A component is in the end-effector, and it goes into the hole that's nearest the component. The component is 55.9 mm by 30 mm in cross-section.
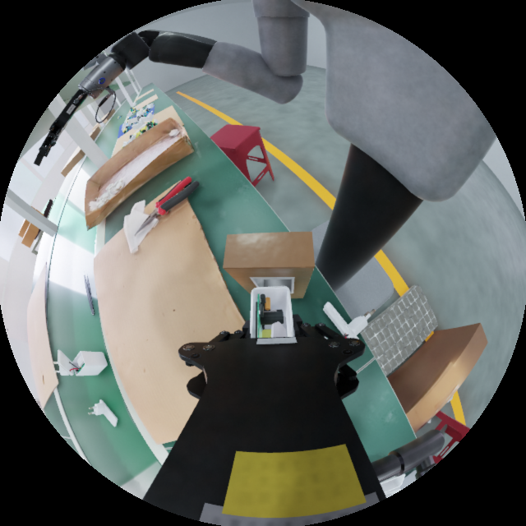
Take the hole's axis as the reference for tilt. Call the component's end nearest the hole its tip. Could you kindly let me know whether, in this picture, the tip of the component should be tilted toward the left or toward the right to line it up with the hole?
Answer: The tip should be tilted toward the right.
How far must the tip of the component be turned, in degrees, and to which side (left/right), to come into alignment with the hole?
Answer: 4 degrees, right
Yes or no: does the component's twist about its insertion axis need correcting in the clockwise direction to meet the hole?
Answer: No
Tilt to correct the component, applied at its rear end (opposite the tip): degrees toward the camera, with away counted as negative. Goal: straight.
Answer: -20°
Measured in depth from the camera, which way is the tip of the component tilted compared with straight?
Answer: Away from the camera
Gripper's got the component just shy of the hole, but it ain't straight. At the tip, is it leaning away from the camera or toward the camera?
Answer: Away
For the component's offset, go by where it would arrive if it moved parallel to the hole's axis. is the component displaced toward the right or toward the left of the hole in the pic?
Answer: toward the left
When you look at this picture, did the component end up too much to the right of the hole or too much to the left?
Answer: left
